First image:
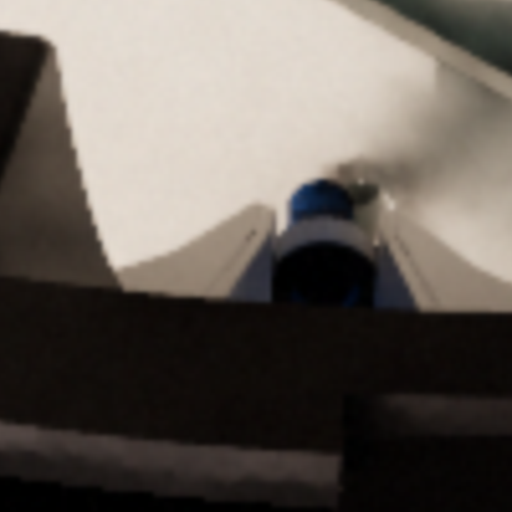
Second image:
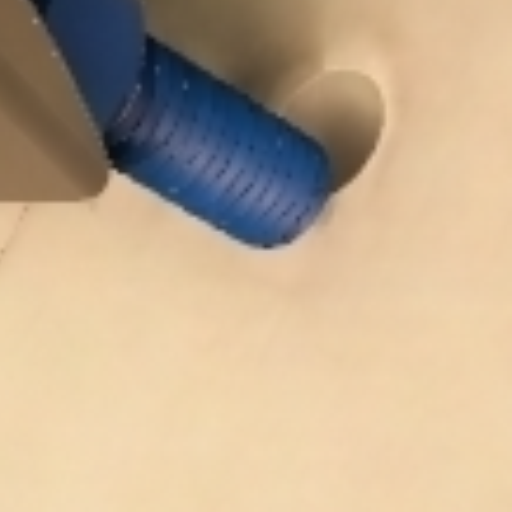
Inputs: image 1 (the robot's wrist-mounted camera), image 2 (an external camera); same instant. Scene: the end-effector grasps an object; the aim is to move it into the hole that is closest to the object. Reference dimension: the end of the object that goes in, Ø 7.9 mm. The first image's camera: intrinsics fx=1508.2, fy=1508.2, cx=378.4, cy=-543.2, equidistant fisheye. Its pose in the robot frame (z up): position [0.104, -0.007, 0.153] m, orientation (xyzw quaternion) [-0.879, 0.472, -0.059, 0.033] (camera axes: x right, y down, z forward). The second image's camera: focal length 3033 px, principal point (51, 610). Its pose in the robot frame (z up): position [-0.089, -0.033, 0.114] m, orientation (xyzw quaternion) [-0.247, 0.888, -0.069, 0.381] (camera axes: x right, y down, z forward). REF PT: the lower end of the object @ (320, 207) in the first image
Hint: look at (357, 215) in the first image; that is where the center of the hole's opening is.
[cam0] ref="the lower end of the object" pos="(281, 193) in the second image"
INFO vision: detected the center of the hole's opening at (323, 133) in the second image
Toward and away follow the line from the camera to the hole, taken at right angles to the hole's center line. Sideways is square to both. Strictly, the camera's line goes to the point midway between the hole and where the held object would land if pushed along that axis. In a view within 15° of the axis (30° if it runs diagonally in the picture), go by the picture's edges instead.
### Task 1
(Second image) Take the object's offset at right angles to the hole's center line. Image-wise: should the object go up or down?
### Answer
Up

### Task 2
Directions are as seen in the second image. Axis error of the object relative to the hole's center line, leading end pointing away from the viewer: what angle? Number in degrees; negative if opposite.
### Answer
-1
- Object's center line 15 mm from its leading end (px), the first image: (322, 251)
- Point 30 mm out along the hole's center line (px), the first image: (374, 320)
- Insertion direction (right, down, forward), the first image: [-0.07, 0.11, 0.99]
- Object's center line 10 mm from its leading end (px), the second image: (178, 130)
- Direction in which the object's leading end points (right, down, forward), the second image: [0.67, 0.28, 0.68]
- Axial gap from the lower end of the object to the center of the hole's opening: 2 mm
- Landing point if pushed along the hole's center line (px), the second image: (296, 203)
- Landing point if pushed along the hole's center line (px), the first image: (320, 202)
